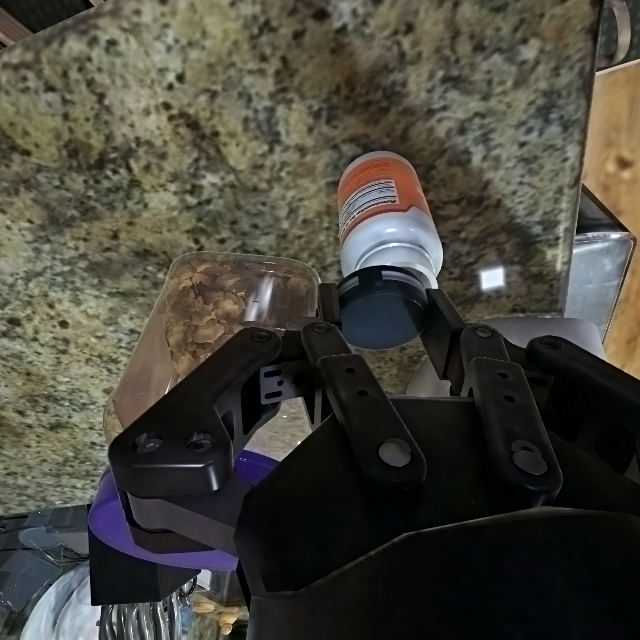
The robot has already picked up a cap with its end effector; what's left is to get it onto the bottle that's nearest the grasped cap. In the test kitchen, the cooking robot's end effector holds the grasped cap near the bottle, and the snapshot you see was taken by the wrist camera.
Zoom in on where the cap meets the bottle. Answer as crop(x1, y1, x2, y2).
crop(270, 180, 500, 410)
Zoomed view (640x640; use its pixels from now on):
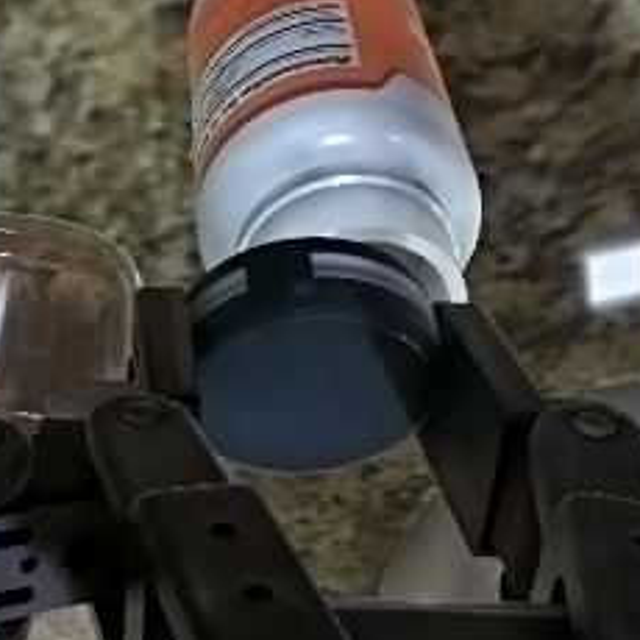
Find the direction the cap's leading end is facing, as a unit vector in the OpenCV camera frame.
[0.00, -0.77, 0.64]
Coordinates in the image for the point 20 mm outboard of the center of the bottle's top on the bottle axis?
(370, 403)
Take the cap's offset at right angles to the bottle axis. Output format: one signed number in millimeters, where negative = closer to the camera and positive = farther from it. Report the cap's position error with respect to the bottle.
-10
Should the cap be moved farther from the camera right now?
Yes
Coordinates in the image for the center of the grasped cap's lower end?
(300, 329)
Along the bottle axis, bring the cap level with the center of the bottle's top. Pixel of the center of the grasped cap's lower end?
(294, 280)
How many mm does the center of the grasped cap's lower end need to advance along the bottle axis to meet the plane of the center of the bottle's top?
12 mm
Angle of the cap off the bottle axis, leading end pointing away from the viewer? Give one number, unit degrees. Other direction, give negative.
-7
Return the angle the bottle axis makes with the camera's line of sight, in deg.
41
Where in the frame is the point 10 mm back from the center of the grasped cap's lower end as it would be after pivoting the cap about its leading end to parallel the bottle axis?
(306, 374)
